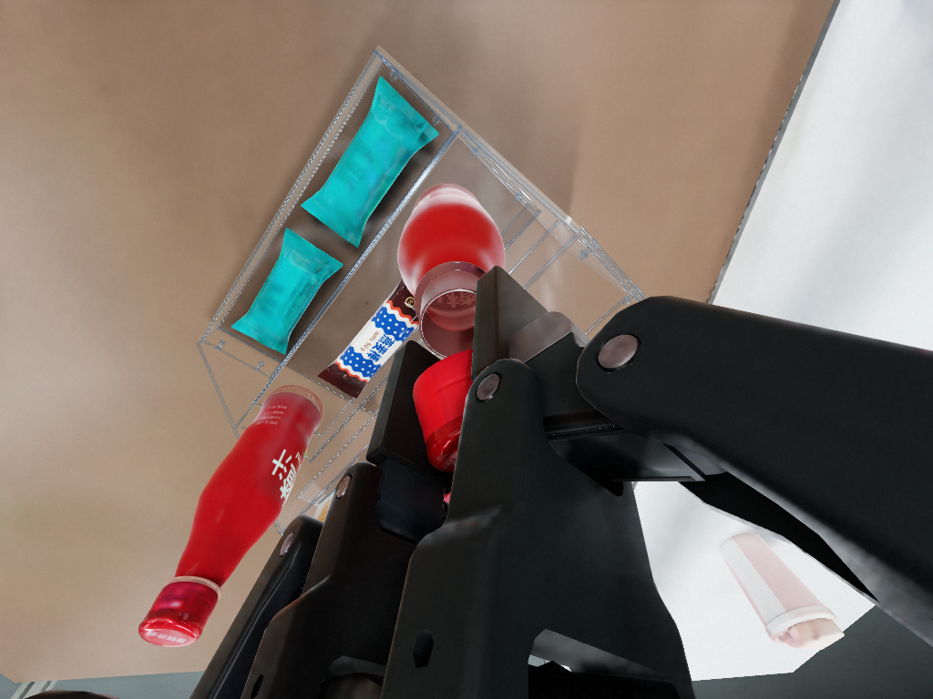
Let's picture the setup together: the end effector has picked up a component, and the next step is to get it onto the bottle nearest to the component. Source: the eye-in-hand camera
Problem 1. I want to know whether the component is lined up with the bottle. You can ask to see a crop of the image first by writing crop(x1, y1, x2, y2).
crop(350, 240, 560, 450)
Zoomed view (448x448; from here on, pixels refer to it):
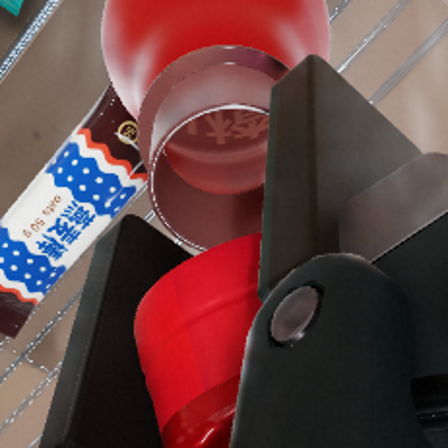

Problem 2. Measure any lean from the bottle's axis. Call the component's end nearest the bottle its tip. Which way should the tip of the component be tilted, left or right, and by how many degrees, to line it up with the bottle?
Right, 10 degrees

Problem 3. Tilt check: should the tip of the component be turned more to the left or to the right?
right

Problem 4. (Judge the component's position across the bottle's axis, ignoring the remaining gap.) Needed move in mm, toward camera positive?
4.1 mm

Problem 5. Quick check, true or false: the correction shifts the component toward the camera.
True

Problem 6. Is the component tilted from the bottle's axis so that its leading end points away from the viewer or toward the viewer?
toward

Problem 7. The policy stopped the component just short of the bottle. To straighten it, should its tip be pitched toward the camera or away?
Its tip should be pitched away from the camera.
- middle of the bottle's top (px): [232, 184]
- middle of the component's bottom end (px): [251, 296]
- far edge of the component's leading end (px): [247, 345]
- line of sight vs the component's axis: 64 degrees
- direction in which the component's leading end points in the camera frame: [-0.28, -0.82, 0.50]
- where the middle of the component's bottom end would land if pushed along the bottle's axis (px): [240, 209]
